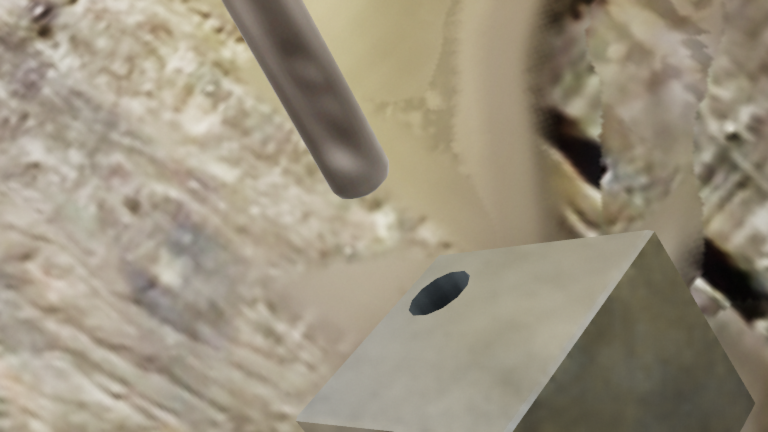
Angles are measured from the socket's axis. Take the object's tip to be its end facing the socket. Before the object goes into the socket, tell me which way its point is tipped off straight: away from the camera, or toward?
Away
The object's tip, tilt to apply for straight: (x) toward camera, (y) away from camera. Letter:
x
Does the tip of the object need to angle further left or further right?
Further right
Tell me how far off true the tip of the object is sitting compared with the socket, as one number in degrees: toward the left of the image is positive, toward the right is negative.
4°
